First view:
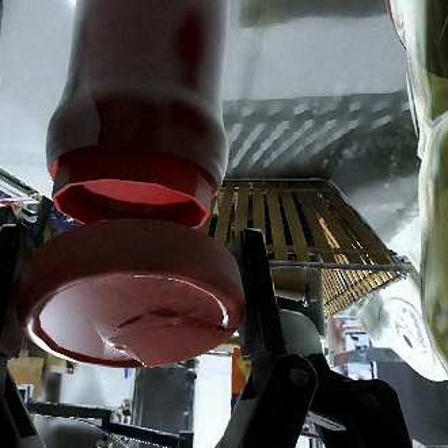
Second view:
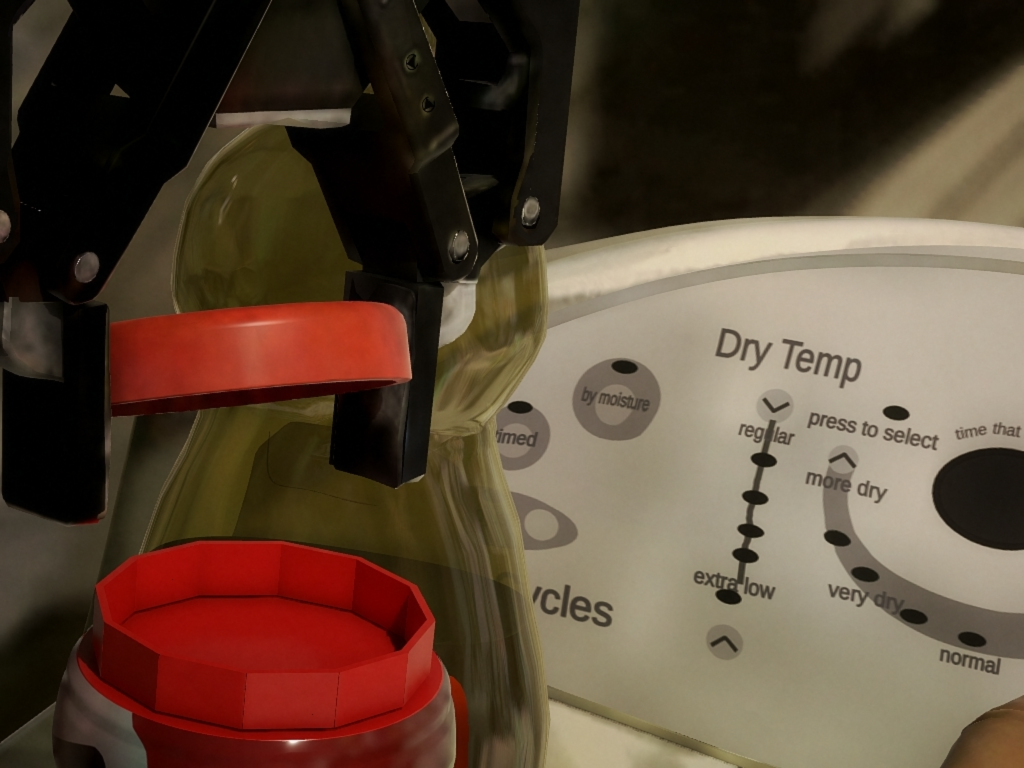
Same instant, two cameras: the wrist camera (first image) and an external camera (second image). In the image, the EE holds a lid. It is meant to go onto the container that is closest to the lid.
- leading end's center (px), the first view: (132, 287)
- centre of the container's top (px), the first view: (130, 212)
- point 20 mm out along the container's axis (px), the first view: (125, 264)
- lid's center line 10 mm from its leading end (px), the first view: (132, 316)
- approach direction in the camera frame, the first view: [0.09, -0.94, 0.33]
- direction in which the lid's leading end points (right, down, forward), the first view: [-0.04, -0.75, 0.66]
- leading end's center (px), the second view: (226, 400)
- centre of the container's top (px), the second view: (265, 602)
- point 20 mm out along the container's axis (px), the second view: (273, 493)
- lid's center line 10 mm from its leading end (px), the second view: (220, 343)
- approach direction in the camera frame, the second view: [-0.10, 0.95, 0.30]
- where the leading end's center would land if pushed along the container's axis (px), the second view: (215, 563)
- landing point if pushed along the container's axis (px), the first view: (141, 194)

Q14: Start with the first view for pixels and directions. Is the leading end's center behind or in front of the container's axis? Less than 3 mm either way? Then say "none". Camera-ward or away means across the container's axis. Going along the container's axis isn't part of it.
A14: in front

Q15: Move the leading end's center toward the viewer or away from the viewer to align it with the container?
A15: away

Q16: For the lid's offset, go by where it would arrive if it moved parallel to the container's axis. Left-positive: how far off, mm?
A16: -3 mm

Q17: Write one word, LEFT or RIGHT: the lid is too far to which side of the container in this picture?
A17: RIGHT

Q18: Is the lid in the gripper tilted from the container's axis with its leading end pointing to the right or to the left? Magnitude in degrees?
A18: 5° left

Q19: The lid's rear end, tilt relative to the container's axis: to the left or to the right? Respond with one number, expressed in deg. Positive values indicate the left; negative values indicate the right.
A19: -5

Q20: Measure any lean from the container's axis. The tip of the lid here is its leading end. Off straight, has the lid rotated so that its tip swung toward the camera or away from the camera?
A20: Away from the camera

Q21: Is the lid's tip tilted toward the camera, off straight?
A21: No.
